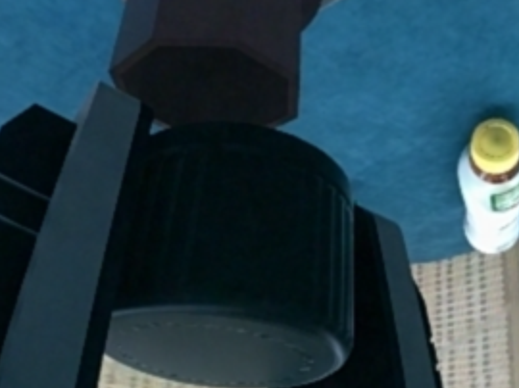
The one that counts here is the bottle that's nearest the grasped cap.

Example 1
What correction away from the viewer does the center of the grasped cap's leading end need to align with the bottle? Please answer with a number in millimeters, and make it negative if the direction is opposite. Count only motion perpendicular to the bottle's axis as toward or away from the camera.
-4
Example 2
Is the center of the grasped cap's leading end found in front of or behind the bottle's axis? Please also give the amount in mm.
Behind, 4 mm
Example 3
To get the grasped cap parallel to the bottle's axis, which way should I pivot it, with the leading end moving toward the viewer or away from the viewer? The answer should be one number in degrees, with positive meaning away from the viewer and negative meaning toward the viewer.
-12
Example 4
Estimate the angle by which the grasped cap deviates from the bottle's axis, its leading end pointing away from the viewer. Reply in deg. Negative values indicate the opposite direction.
12
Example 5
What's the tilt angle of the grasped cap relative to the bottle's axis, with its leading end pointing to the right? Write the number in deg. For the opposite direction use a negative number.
2
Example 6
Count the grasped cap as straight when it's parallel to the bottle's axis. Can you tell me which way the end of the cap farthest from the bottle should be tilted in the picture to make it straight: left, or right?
Right
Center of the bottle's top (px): (205, 96)
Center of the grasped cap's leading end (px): (230, 204)
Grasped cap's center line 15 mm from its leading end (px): (216, 317)
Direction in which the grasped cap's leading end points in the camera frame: [0.10, -0.70, 0.71]
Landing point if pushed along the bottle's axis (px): (239, 116)
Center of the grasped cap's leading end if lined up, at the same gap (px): (193, 187)
